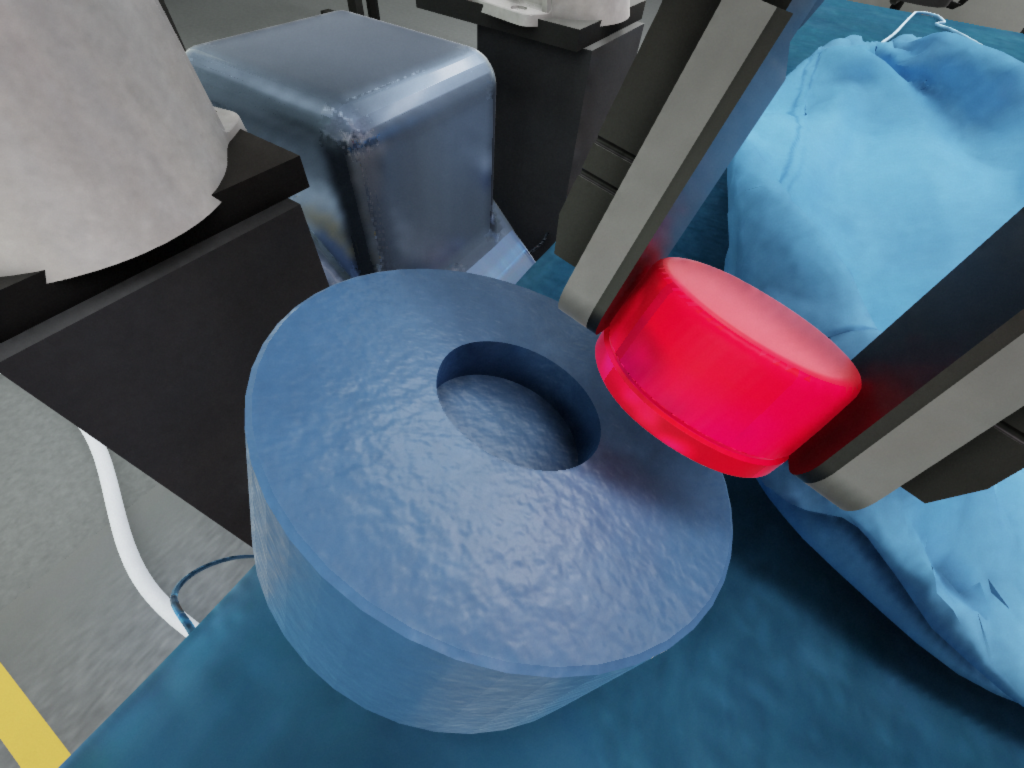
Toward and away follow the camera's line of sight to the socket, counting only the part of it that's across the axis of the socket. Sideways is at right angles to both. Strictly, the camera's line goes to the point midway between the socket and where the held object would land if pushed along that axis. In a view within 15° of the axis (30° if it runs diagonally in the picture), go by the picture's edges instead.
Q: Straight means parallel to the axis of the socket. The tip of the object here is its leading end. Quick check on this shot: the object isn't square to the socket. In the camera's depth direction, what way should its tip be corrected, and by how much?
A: Away from the camera, 3°

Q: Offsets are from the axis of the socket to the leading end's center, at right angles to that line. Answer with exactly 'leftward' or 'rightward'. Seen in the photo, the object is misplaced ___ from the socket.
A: rightward

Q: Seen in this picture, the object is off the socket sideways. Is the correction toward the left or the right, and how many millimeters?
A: Toward the left, 21.9 mm

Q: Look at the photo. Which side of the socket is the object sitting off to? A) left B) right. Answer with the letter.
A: B
